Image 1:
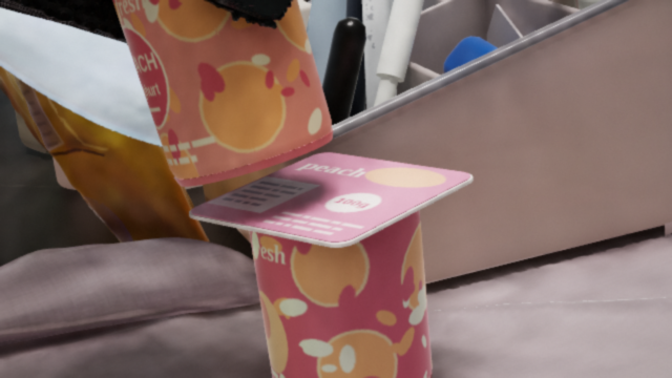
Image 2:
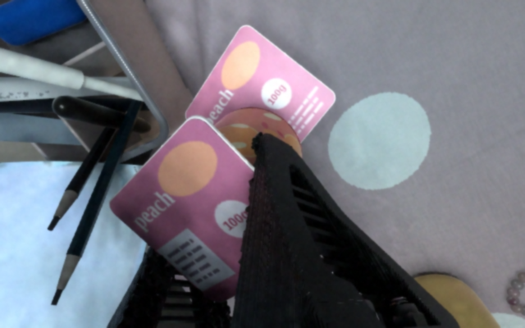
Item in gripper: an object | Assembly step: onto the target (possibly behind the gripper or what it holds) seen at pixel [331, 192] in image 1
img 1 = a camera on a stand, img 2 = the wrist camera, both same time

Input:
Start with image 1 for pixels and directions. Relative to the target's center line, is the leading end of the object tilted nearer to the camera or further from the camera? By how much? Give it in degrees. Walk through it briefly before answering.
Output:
If it were straight, the object would be seen about 73° from end-on
It's seen about 83° from end-on
Its back end leans 83 - 73 = 10° further from the camera, so its leading end points nearer to the camera
So: 10° nearer
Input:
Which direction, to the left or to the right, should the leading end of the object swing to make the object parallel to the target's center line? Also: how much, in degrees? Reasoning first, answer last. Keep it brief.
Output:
Leading end at (256, 160)
30 mm back along its center line: (225, 62)
If it were straight, that would be at (242, 60)
The difference has a component of 17.7 px to the left
At about 3.49 px/mm, that's 17.7 / 3.49 = 5.1 mm
Its back end leans asin(5.1 / 30) = 10° that way, so its leading end points to the right
So: 10° left
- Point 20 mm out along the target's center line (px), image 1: (323, 127)
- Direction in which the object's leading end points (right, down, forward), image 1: [0.29, 0.95, 0.15]
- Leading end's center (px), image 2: (257, 149)
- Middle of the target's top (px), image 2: (257, 107)
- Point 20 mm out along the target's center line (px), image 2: (251, 112)
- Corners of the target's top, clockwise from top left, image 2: (244, 19), (340, 96), (268, 183), (180, 116)
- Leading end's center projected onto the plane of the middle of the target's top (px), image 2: (260, 143)
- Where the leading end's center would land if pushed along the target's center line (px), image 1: (261, 200)
